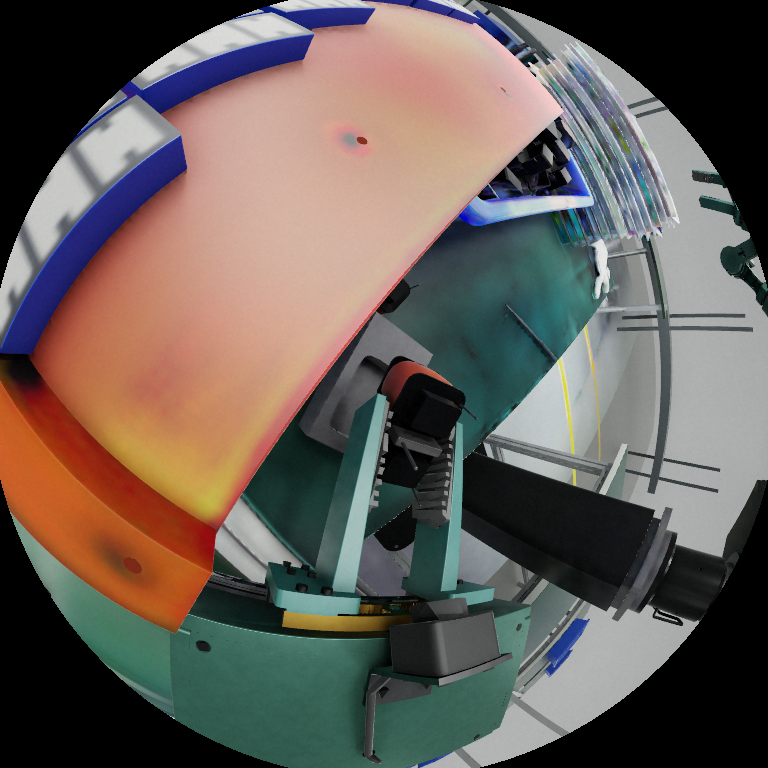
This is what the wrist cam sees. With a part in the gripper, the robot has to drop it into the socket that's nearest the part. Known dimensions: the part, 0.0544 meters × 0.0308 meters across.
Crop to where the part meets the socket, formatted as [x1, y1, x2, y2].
[310, 310, 570, 570]
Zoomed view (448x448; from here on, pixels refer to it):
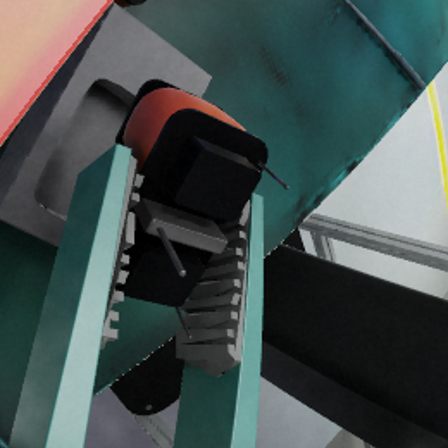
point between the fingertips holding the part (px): [170, 189]
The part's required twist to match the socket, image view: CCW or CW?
CW
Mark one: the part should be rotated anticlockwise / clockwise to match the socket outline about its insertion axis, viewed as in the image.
clockwise
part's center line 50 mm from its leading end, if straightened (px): [264, 201]
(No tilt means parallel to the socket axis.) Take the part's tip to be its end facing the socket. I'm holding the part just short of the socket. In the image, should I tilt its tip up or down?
Down
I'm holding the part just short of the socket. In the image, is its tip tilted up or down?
Up
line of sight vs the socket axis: 24 deg
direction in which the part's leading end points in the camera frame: [-0.21, -0.34, 0.92]
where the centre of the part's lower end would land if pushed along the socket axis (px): [96, 154]
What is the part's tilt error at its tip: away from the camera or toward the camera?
The tip is off by 9° away from the camera.
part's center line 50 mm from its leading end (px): [208, 266]
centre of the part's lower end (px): [150, 169]
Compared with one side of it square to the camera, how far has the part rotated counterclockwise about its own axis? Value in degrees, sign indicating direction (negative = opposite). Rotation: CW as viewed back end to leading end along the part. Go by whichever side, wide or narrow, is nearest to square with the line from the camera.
35
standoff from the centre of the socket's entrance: 41.2 mm
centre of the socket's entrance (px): [96, 154]
